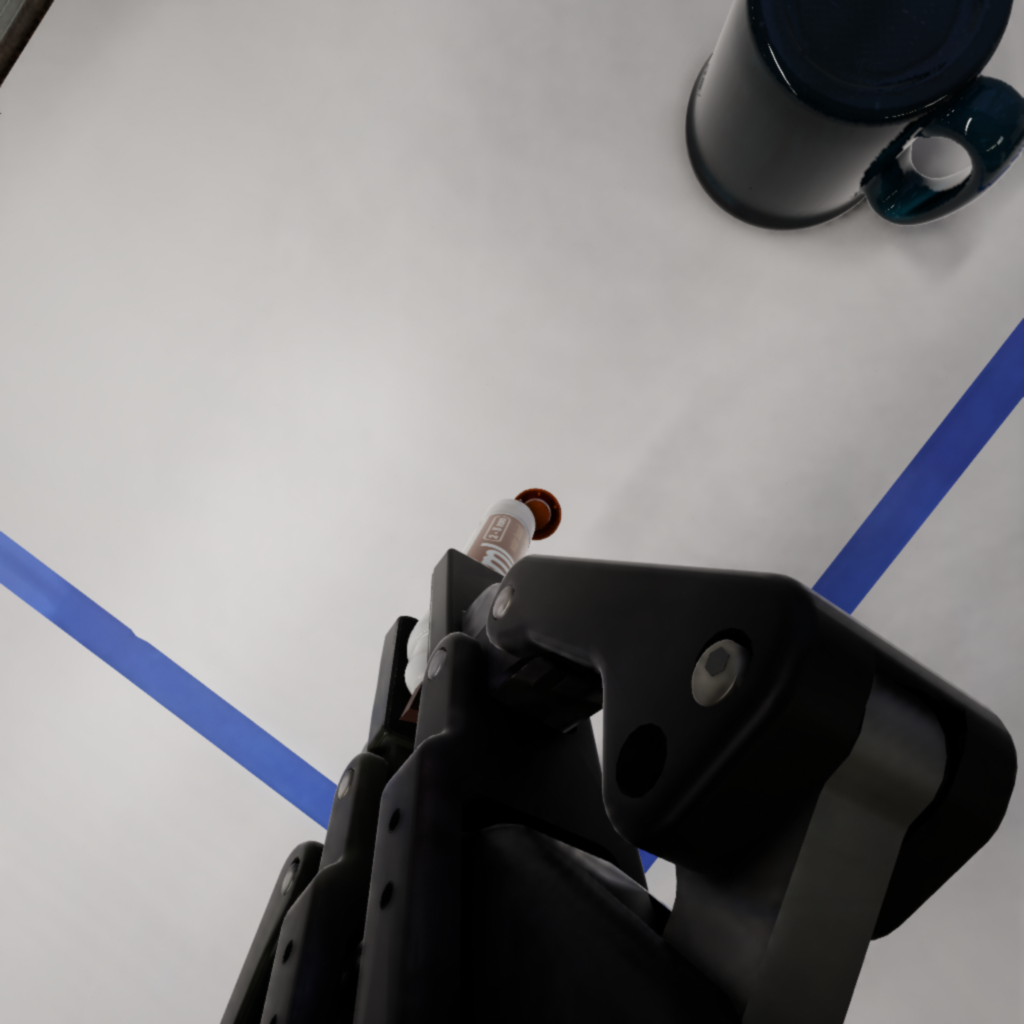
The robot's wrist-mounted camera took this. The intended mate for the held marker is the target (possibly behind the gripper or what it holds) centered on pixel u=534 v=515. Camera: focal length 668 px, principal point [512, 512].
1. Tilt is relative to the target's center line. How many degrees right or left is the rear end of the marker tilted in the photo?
5° left.
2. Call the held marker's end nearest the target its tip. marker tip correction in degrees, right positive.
-5
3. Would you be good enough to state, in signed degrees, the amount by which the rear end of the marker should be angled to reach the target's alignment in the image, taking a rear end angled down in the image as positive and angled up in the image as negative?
-14°
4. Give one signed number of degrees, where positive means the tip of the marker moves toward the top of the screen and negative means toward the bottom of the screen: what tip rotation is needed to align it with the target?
-14
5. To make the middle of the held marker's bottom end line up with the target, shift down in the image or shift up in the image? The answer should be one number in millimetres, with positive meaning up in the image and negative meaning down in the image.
2.6
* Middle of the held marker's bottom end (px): [509, 523]
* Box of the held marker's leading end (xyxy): [483, 498, 535, 548]
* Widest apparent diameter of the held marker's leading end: 52 px
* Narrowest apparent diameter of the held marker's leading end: 49 px
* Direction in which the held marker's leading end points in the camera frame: [0.14, -0.28, 0.95]
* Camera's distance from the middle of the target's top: 22.7 cm
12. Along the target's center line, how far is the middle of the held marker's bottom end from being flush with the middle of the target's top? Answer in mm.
Unclear when looking along the axis: roughly 0 to 17 mm. A side view would settle it.
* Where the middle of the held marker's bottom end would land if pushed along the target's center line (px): [510, 522]
